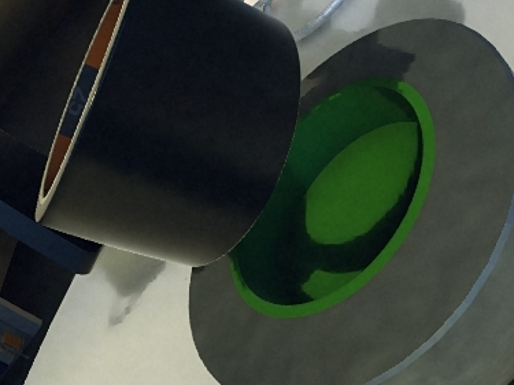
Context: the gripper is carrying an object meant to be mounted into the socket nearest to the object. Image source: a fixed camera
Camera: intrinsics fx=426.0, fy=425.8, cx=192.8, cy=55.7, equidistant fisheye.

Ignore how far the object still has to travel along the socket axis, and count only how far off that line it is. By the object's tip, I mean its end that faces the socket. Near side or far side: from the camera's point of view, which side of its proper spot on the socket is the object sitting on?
Near side
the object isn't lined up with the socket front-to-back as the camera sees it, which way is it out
forward, toward the camera
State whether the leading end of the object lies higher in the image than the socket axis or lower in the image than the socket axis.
Lower
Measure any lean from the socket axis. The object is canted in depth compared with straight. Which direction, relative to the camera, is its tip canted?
Away from the camera
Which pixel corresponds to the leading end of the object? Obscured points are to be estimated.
[219, 137]
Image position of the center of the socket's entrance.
[318, 188]
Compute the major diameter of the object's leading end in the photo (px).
262
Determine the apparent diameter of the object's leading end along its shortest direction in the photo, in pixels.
113
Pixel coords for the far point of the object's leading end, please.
[184, 113]
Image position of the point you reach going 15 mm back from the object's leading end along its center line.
[140, 108]
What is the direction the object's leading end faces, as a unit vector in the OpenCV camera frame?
[0.88, 0.38, 0.28]
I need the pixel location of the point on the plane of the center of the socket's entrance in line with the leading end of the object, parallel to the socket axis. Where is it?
[318, 204]
